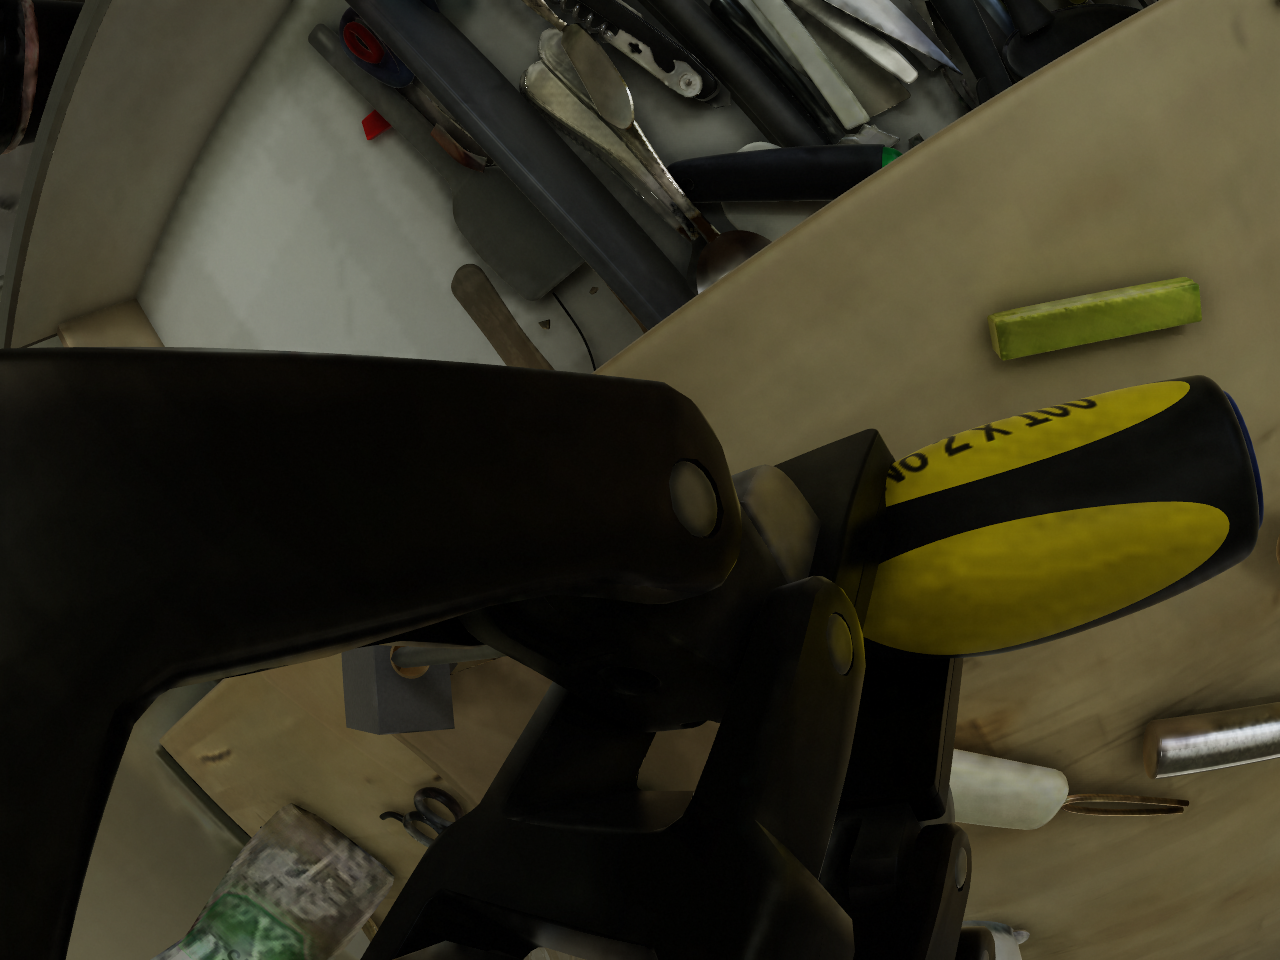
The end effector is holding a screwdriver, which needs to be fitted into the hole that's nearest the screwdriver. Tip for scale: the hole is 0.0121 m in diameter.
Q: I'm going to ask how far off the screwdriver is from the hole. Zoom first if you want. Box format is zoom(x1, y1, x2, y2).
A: zoom(310, 590, 460, 740)
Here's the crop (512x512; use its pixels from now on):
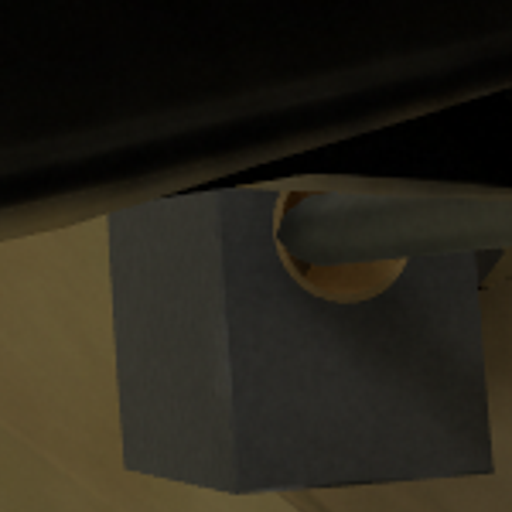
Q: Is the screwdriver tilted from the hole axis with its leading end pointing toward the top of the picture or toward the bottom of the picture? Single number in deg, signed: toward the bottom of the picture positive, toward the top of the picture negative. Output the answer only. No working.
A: +0.7
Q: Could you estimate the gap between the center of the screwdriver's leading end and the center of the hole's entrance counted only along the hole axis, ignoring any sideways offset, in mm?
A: 2 mm
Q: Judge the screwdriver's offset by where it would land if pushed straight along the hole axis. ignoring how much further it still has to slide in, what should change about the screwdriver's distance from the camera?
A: make it farther
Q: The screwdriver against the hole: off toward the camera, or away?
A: toward the camera
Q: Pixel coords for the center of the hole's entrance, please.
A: (343, 227)
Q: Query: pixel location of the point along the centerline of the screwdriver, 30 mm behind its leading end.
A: (452, 212)
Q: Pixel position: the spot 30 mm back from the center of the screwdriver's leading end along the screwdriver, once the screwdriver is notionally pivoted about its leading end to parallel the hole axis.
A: (418, 221)
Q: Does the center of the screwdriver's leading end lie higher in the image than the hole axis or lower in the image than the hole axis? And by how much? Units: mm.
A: 0 mm
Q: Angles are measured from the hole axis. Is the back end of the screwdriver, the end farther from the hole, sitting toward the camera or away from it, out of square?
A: Away from it
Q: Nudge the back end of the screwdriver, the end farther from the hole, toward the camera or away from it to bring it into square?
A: Toward the camera
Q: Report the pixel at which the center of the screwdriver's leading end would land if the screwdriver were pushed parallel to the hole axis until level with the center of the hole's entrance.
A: (278, 235)
